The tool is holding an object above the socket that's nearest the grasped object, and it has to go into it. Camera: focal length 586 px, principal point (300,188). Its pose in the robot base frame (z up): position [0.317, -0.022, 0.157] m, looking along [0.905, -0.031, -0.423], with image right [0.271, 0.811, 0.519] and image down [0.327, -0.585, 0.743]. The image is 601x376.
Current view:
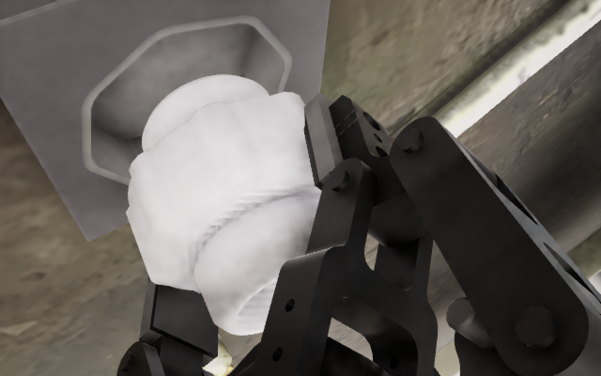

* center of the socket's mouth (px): (192,111)
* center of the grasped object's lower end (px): (205,121)
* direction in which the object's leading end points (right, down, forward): [-0.43, -0.77, 0.47]
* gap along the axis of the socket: 6 mm
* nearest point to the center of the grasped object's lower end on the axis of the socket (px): (200,124)
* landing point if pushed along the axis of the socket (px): (197,108)
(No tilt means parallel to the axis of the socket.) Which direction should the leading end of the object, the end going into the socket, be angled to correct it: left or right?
left
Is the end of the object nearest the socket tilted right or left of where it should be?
right
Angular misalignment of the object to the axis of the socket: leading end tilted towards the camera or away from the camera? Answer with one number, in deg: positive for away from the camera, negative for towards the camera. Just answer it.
3
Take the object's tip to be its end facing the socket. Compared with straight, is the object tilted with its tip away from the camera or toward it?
It's tilted with its tip away from the camera.
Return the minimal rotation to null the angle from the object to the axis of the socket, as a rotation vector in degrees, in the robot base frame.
[-5, 3, 0]
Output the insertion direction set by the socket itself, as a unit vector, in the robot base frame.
[0.00, 0.00, -1.00]
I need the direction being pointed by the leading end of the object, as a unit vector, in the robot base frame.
[0.06, 0.09, -0.99]
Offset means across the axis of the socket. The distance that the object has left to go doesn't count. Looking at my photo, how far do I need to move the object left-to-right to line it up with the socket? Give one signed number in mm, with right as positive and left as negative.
-2 mm
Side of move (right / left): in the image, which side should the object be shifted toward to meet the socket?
Left
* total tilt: 6°
